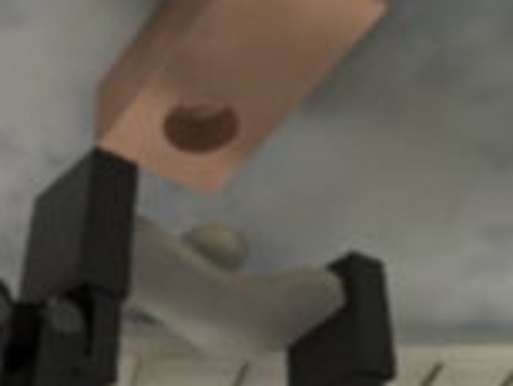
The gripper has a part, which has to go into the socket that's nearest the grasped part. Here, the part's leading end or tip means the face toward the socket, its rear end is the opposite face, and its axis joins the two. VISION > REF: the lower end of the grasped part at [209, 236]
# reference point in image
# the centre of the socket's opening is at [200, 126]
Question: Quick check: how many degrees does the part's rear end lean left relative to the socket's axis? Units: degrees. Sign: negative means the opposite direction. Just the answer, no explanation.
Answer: -0.5

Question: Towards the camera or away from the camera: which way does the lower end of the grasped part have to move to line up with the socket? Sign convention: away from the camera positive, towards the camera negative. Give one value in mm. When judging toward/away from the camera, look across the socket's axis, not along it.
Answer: -3.8

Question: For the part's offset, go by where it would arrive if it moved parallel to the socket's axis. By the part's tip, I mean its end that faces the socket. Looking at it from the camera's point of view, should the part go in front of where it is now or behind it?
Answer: front

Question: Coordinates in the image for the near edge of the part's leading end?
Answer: [207, 216]

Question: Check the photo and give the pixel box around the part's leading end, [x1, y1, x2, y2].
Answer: [178, 215, 241, 255]

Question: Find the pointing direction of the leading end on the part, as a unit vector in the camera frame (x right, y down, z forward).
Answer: [-0.07, -0.58, 0.81]

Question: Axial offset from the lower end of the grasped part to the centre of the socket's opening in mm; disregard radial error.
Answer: 22.8 mm

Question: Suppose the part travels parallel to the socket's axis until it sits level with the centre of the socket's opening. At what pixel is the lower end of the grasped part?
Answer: [200, 141]
